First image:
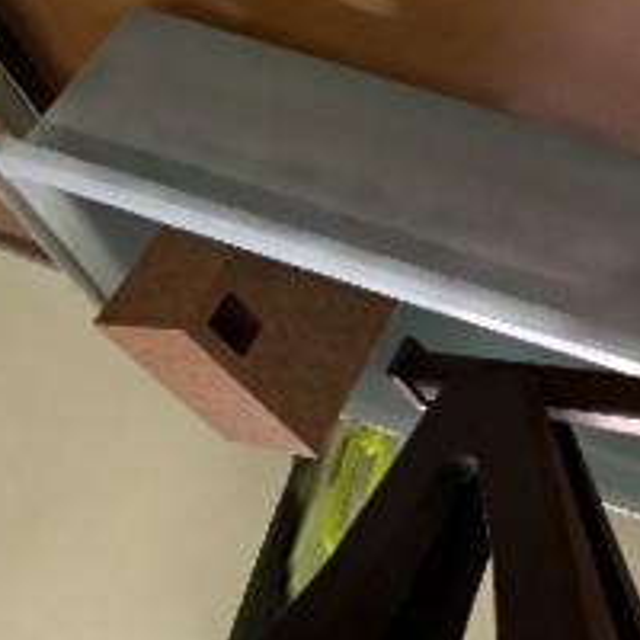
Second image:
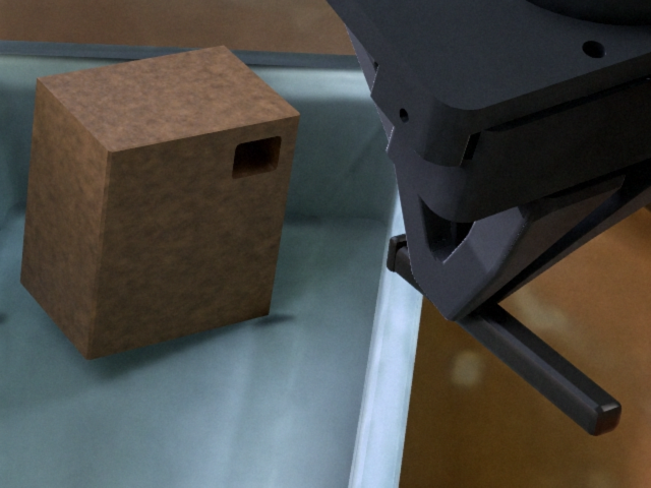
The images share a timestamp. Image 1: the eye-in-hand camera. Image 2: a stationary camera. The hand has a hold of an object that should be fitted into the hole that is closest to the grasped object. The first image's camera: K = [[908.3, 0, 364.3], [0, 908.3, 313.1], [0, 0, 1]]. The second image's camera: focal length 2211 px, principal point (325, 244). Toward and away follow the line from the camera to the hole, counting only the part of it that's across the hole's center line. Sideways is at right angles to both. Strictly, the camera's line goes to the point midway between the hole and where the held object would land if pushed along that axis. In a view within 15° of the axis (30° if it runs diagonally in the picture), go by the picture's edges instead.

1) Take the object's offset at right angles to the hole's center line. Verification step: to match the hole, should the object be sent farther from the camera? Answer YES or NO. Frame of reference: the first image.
YES

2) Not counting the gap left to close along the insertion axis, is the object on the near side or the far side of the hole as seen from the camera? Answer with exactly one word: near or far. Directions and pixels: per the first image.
near

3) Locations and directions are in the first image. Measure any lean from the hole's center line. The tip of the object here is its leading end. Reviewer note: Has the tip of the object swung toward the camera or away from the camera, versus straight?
The tip has swung 2° away from the camera.

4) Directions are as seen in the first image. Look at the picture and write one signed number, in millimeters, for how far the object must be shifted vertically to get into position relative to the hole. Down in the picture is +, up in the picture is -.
-6.4 mm

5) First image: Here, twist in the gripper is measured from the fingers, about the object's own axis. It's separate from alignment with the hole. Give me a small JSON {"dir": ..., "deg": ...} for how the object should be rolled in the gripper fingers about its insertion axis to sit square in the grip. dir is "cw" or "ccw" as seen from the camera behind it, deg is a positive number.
{"dir": "ccw", "deg": 6}

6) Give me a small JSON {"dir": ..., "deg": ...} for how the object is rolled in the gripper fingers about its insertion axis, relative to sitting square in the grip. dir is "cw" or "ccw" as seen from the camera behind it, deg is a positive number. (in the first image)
{"dir": "cw", "deg": 6}

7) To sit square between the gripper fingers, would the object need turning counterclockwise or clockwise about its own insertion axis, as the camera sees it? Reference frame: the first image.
Counterclockwise

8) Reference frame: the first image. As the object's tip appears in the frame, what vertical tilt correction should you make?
Tip tilted down
